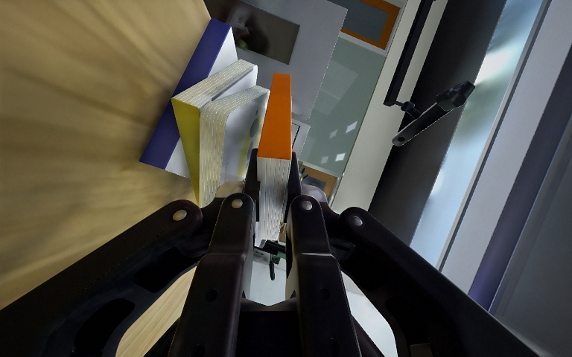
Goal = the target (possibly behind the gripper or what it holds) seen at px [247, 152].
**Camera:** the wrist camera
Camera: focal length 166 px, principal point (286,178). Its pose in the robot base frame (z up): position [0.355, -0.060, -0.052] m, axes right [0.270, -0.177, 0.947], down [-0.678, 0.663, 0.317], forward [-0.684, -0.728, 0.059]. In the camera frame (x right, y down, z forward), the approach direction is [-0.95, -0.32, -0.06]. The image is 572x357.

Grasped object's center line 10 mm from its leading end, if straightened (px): (277,161)
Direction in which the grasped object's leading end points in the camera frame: [-0.99, -0.08, -0.06]
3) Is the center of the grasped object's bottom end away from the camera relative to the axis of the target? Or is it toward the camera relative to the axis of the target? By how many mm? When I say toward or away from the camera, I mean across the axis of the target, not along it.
Hard to tell from this view: somewhere between 15.0 mm toward and 2.0 mm away. I'd look again from closer, or from another side.
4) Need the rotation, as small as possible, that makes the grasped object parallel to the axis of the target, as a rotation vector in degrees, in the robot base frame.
[-10, -10, 0]
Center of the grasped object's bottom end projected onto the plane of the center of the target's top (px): (245,150)
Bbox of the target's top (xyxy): [216, 88, 272, 231]
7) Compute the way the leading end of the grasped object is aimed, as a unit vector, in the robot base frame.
[-0.17, 0.17, -0.97]
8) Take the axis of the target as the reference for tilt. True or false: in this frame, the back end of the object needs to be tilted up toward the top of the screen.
False
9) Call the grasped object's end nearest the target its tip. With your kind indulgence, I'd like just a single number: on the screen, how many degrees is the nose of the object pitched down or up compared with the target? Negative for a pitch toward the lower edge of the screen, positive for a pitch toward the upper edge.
-14°
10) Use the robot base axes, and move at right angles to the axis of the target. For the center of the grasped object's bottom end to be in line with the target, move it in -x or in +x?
-x
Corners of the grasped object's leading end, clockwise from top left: (272,72), (269,157), (258,242), (253,154)
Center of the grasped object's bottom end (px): (265,157)
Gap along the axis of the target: 16.7 mm
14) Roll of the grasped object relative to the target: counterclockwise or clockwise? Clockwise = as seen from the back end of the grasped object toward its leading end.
Counterclockwise
